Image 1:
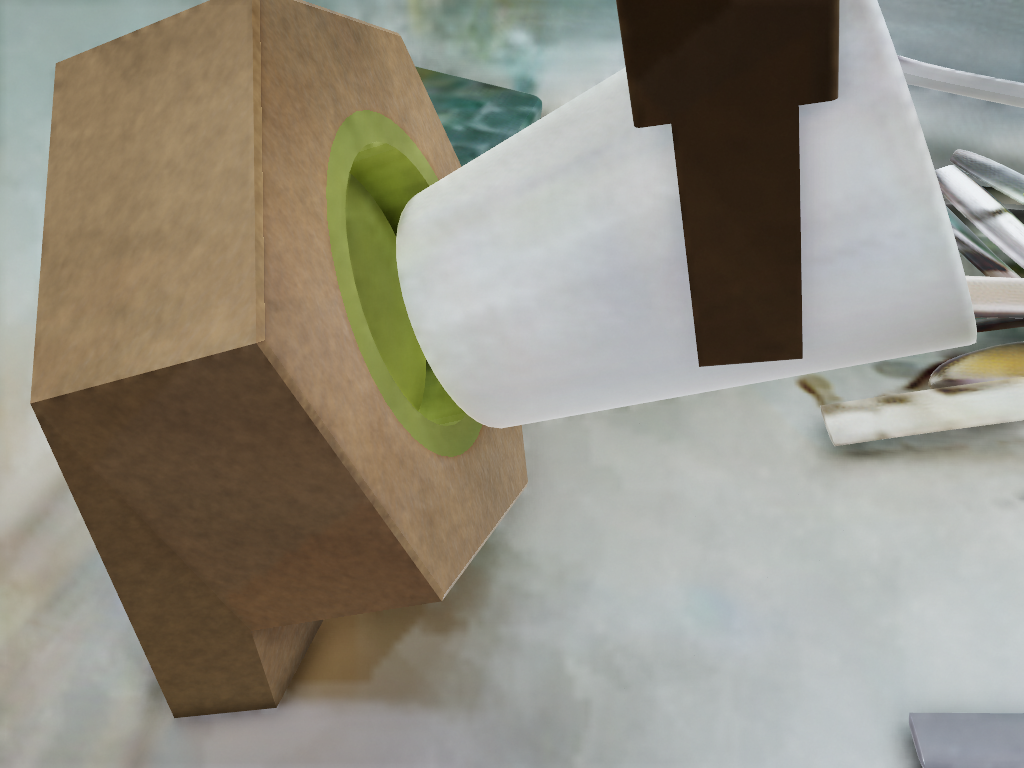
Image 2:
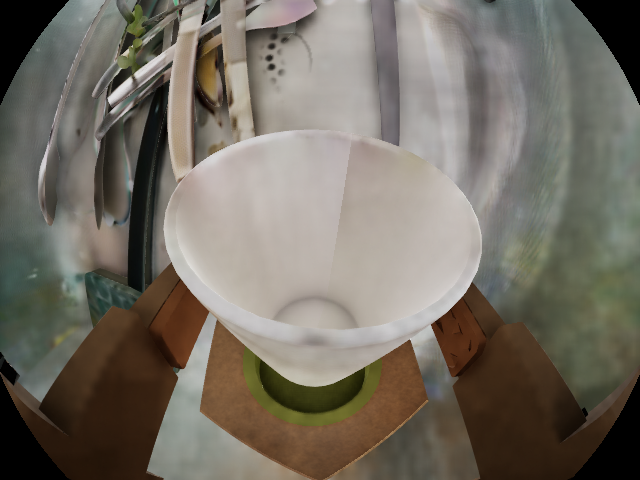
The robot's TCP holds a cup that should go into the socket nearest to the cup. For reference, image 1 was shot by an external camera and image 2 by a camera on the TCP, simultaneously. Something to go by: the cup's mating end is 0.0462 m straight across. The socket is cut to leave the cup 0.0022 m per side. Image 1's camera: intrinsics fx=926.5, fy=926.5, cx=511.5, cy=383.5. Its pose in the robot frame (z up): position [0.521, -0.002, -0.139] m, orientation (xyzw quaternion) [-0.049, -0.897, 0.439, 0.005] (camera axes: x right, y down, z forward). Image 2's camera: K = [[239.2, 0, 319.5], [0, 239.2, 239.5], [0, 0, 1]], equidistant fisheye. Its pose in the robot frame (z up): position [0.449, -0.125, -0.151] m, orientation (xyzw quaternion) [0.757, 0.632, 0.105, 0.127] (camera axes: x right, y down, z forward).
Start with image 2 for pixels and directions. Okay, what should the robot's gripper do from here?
Tilt the cup's back end 7° away from the camera, pivoting on its leading end. Shift the cup 7 mm toward the camera. Then slide it straight in.
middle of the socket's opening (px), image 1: (420, 284)
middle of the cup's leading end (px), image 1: (465, 310)
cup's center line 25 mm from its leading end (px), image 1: (593, 263)
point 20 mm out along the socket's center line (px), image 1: (526, 255)
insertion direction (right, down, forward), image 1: [-0.93, 0.21, 0.31]
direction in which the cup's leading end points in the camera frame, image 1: [-0.87, 0.29, 0.39]
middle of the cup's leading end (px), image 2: (313, 338)
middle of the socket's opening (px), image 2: (312, 358)
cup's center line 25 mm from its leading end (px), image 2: (316, 312)
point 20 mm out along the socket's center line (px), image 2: (312, 336)
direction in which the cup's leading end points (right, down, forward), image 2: [-0.05, 0.71, 0.71]
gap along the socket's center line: 6 mm
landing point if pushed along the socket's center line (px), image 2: (313, 344)
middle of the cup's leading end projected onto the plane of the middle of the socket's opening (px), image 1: (436, 318)
